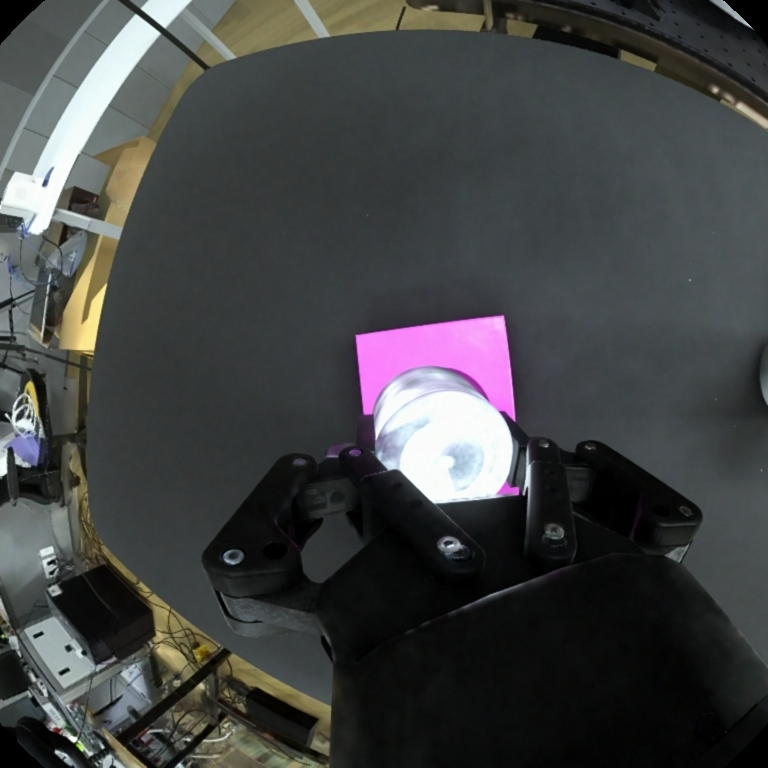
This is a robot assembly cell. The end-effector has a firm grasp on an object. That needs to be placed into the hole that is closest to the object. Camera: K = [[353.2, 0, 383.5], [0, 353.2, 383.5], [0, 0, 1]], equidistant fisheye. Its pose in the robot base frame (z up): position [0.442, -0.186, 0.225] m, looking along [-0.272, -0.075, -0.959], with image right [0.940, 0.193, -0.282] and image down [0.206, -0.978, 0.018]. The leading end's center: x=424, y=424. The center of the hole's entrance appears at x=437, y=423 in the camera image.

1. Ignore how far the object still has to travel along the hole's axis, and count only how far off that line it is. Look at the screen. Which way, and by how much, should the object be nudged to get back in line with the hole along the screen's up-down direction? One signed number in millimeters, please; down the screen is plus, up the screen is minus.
+2.2 mm
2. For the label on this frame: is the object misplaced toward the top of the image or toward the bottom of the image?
Top
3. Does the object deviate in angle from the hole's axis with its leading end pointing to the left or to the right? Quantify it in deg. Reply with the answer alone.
left, 18°
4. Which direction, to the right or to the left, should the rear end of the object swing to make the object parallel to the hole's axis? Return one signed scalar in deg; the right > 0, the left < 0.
-18
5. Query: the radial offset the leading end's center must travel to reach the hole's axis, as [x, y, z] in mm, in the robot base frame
[4.8, -1.3, 0.0]
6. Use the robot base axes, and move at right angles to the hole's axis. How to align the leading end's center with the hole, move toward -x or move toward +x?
+x
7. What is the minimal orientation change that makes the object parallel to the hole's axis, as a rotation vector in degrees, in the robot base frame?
[-9, -21, 0]
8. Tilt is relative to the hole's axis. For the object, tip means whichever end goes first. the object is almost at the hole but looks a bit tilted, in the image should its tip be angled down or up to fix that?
its tip should be angled down.
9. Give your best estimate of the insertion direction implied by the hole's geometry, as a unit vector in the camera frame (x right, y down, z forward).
[0.28, -0.02, 0.96]
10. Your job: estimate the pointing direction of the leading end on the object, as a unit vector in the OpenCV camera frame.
[-0.04, -0.24, 0.97]
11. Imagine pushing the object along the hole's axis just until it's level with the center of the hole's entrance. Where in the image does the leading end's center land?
x=430, y=419
